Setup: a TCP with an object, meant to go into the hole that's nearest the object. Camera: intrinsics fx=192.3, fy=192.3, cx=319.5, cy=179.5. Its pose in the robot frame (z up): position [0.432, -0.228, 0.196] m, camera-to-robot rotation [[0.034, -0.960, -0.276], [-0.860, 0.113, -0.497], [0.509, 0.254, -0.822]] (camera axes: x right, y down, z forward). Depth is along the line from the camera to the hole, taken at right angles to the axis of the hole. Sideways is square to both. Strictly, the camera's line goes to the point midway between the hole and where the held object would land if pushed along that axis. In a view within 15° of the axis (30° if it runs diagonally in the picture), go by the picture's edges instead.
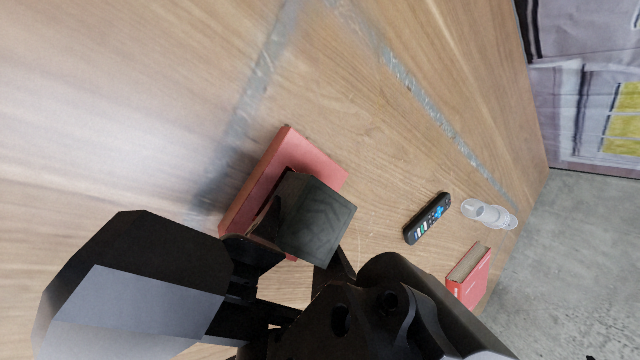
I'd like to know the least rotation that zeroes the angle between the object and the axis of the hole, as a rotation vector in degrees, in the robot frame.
[2, -10, 0]

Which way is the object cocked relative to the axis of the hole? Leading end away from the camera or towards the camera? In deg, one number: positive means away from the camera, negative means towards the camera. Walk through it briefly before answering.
Leading end at (293,208)
50 mm back along its center line: (317,223)
If it were straight, that would be at (319,233)
The difference has a component of 7.4 px towards the camera
At about 0.98 px/mm, that's 7.4 / 0.98 = 7.6 mm
Its tail end leans asin(7.6 / 50) = 9° that way, so its leading end points away from the camera
So: 9

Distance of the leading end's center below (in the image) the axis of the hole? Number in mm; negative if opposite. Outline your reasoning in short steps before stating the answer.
Leading end at (293,208), hole at (292,204)
Gap along the axis ≈ 7.7 mm
Pushed straight in, it lands at (290,206)
Its miss has a component of 2.3 px down in the image
Scale that way ≈ 1.0 px/mm
Offset = 2.3 / 1.0 = 2.3 mm
So: 2.3

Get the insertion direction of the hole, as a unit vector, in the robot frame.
[0.00, 0.00, -1.00]

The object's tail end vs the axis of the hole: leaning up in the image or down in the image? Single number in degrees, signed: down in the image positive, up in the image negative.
-5

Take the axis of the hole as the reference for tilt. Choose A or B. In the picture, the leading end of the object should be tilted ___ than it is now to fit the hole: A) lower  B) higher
B

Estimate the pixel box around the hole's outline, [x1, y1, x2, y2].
[251, 165, 326, 238]

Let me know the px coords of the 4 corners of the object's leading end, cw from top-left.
(287,170), (326,197), (299,244), (254,223)

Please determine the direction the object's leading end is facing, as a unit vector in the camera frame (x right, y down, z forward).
[-0.48, -0.09, 0.87]

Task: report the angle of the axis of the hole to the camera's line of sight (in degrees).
32

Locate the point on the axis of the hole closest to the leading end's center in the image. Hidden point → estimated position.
(295,207)
